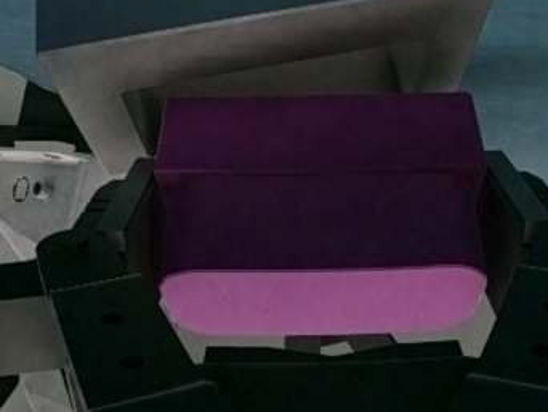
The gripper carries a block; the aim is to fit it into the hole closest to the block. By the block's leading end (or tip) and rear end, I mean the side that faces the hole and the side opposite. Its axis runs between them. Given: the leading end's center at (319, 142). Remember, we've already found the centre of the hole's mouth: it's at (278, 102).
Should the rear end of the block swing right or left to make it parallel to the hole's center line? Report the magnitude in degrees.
9° right

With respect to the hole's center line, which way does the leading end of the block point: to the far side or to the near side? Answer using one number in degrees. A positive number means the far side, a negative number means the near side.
15

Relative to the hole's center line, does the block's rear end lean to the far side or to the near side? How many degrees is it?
15° to the near side
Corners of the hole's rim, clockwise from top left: (119, 92), (429, 38), (407, 110), (148, 157)
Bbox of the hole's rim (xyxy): [119, 38, 429, 157]
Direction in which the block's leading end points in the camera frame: [0.01, -0.71, 0.71]
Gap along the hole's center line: 10.4 mm
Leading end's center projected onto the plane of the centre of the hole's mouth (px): (308, 100)
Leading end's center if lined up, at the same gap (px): (287, 145)
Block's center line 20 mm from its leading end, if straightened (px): (339, 229)
